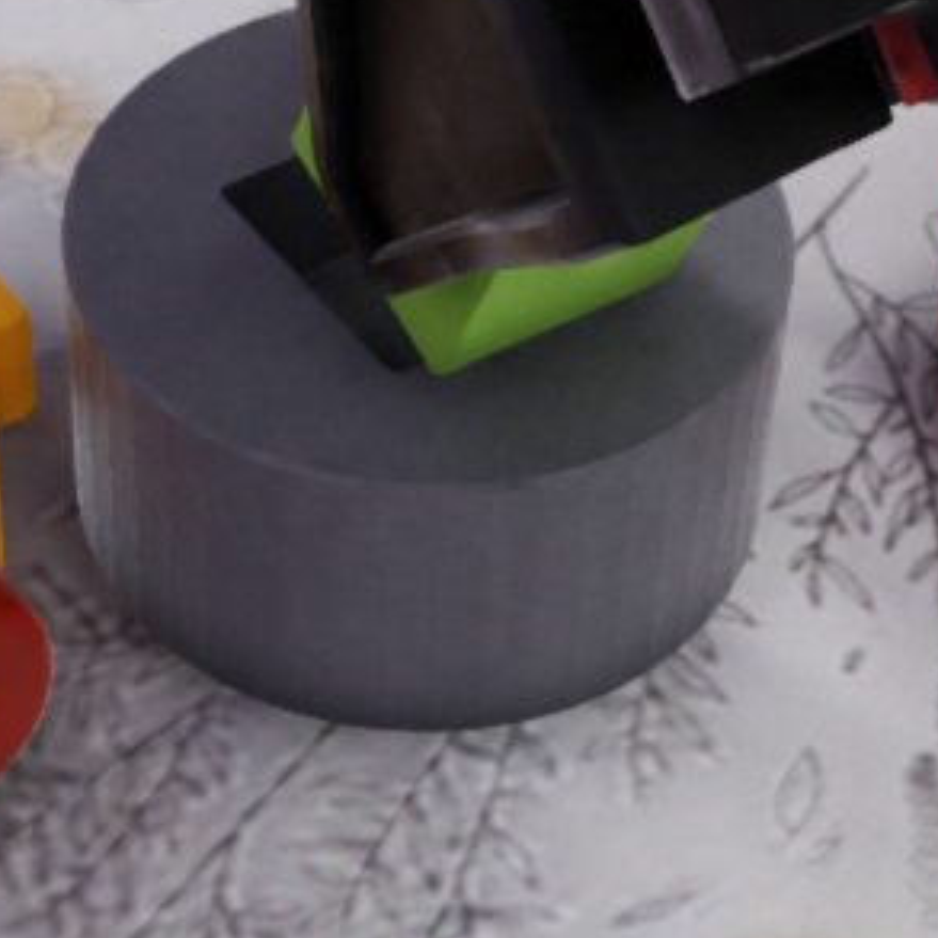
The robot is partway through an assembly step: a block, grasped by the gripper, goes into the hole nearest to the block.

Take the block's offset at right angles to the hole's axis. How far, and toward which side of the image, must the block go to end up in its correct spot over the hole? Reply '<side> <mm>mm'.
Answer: left 4.0mm

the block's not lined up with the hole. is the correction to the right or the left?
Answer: to the left

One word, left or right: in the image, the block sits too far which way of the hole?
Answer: right

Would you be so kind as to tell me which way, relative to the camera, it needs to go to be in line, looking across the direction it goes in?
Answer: Away from the camera

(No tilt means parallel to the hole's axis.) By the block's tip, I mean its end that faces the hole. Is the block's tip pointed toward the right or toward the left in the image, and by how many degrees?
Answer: Toward the left, 14°

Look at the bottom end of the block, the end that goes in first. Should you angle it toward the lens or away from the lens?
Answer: toward
